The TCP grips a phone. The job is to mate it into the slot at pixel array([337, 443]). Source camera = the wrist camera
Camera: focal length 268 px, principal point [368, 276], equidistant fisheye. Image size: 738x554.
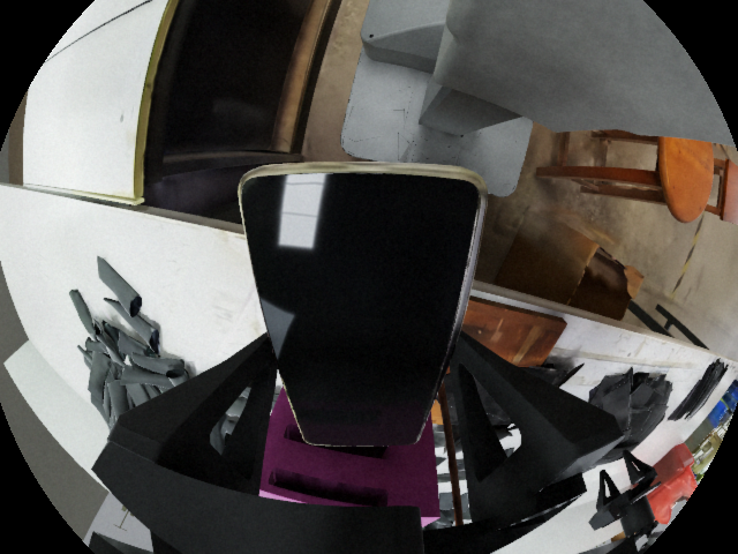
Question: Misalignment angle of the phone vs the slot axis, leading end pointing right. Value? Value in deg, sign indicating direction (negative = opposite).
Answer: 10
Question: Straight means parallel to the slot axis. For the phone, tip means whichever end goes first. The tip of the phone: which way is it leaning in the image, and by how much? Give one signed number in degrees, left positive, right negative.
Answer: -10°
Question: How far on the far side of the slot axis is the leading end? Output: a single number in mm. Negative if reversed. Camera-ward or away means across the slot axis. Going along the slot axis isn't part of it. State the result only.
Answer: -0.4
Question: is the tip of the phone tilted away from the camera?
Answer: yes
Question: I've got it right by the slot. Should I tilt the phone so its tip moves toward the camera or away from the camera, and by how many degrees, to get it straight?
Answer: Tip toward the camera, 8°
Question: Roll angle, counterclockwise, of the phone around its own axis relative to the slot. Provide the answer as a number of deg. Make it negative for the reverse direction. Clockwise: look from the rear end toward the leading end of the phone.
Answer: 6
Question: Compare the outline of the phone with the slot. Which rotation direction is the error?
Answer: Counterclockwise
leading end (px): [361, 439]
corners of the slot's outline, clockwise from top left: [288, 422], [389, 444], [389, 459], [282, 437]
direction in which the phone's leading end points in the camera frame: [-0.02, 0.86, 0.51]
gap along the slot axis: 16.7 mm
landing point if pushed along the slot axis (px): [357, 450]
